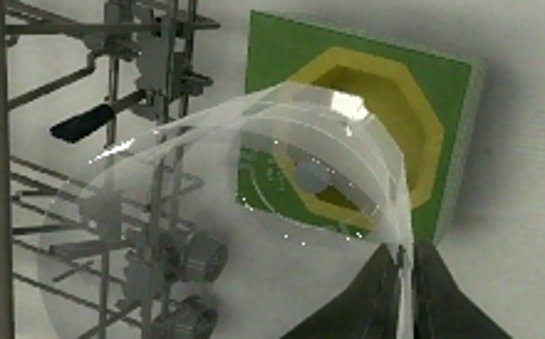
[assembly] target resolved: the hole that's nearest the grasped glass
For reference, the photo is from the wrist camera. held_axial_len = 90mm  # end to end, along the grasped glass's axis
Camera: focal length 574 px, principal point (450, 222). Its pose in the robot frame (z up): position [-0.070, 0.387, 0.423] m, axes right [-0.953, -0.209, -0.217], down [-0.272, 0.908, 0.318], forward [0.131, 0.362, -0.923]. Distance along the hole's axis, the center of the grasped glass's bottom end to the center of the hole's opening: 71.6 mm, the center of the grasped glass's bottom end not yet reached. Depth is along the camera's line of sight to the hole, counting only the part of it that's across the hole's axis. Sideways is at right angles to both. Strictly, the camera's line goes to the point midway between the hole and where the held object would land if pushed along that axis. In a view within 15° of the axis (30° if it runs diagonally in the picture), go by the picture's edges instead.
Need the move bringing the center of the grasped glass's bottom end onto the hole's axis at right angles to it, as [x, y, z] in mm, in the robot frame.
[12.2, 6.7, 0.0]
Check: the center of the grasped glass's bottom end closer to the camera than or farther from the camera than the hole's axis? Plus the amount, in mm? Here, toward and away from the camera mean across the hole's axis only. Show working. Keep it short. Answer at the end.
Leading end at (315, 170), hole at (354, 142)
Gap along the axis ≈ 71.6 mm
Pushed straight in, it lands at (380, 135)
Its miss has a component of 25.9 px closer to the camera
Scale that way ≈ 1.9 px/mm
Offset = 25.9 / 1.9 = 13.6 mm
Final answer: closer, 13.6 mm
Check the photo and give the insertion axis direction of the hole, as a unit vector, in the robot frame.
[0.00, 0.00, -1.00]
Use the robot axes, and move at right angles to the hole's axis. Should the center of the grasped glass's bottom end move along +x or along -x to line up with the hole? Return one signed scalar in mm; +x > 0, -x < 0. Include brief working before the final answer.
Move down in the image ≈ -2.7 mm, along [-0.64, 0.76, 0.00]
Move farther from the camera ≈ 13.6 mm, along [0.76, 0.64, 0.00]
x: -2.7 × -0.64 + 13.6 × 0.76 = 12.1 mm
Final answer: 12.1
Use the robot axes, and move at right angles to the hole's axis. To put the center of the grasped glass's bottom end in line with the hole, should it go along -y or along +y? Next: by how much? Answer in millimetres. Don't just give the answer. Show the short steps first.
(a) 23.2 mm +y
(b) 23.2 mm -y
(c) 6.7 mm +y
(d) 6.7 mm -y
Move down in the image ≈ -2.7 mm, along [-0.64, 0.76, 0.00]
Move farther from the camera ≈ 13.6 mm, along [0.76, 0.64, 0.00]
y: -2.7 × 0.76 + 13.6 × 0.64 = 6.7 mm
Final answer: c
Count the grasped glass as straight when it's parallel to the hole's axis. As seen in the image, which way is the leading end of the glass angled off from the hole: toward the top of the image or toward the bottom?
top
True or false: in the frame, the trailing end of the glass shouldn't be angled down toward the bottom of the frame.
True
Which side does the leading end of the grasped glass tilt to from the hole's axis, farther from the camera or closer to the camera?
farther
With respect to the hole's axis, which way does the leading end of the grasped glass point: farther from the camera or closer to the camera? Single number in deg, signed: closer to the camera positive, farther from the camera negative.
-9
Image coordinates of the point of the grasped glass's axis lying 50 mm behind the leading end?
(278, 230)
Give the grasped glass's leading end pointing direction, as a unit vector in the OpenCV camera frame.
[-0.01, -0.43, 0.90]
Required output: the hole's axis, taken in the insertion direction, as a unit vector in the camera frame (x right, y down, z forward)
[0.22, -0.32, 0.92]
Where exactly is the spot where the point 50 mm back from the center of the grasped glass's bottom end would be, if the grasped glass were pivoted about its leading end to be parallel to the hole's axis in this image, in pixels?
(238, 211)
